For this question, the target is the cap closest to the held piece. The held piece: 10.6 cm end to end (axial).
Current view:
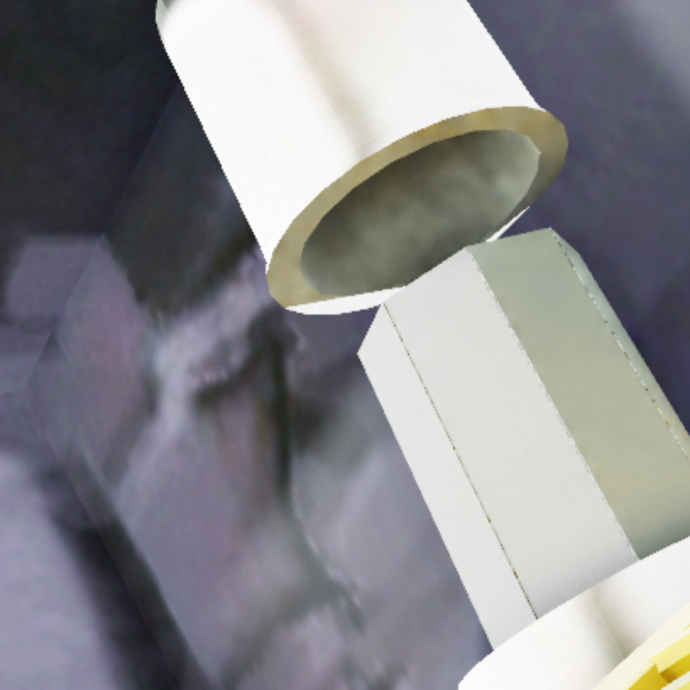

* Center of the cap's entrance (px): (422, 217)
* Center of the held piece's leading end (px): (469, 301)
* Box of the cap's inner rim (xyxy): [299, 129, 538, 294]
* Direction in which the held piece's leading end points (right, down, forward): [-0.41, -0.74, 0.53]
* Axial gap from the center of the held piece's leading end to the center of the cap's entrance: 5.5 mm
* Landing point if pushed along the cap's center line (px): (434, 239)
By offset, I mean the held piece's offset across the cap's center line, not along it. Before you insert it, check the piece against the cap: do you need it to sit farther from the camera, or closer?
Closer
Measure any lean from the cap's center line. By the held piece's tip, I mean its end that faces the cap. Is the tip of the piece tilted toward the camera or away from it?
away
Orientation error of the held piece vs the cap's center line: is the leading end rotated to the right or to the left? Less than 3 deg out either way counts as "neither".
neither
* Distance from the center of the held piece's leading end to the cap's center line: 4.5 mm
